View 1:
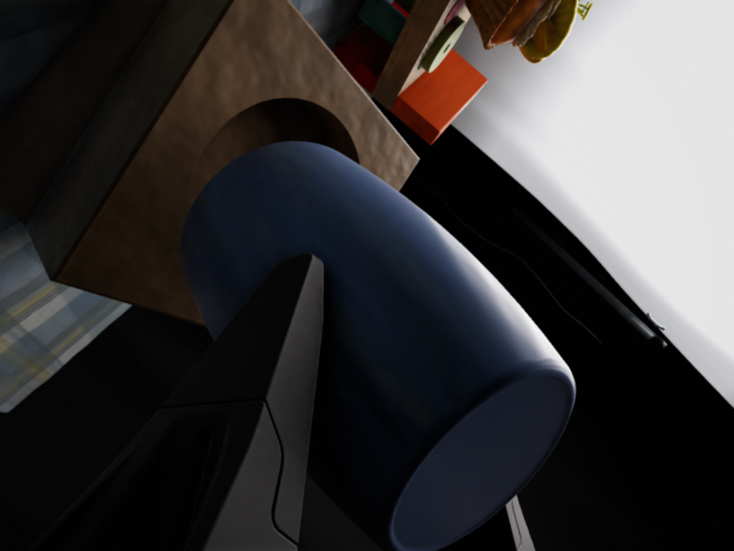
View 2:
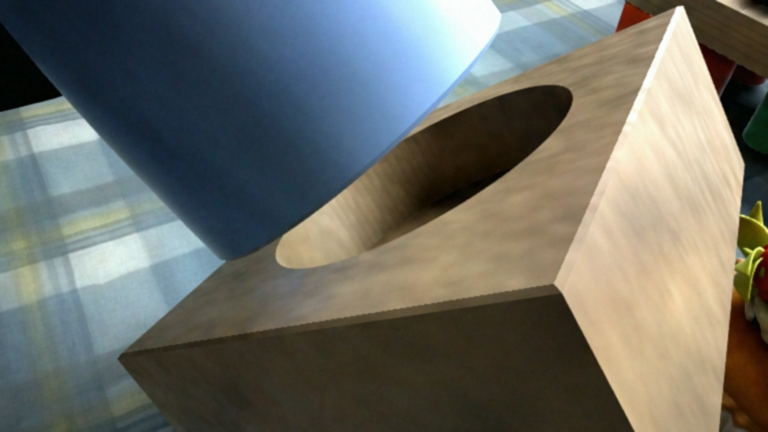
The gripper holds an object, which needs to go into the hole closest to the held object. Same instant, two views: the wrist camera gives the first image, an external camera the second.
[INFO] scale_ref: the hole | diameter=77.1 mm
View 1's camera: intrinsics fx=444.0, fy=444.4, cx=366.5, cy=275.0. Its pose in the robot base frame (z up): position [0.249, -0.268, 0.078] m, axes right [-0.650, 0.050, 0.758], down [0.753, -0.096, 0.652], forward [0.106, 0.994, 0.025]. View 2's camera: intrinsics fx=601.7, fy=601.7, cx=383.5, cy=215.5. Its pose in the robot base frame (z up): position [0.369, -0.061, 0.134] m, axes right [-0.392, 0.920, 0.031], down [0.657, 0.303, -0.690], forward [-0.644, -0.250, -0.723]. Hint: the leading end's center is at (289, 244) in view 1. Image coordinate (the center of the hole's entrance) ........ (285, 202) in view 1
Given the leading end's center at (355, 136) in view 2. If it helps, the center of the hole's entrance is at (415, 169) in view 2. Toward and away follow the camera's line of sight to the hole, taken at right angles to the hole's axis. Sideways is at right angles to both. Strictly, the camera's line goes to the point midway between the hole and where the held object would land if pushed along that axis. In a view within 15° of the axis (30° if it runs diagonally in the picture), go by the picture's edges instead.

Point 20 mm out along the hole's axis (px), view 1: (314, 219)
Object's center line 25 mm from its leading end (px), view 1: (317, 276)
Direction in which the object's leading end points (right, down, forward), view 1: [-0.51, -0.47, 0.72]
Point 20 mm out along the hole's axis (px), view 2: (373, 94)
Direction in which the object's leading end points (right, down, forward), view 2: [0.64, 0.72, 0.27]
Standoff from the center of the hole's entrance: 15.4 mm
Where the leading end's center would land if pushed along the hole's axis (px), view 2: (391, 195)
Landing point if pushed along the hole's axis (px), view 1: (268, 229)
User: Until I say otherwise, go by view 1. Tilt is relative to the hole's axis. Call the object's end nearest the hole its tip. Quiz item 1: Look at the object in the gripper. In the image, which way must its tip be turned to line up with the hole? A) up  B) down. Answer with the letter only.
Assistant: B
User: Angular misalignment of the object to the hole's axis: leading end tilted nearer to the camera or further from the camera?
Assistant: Further
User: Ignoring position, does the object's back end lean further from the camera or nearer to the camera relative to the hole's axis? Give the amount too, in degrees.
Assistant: Nearer, 8°
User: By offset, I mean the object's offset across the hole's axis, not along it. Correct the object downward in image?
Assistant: No
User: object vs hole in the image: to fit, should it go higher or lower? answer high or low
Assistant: high
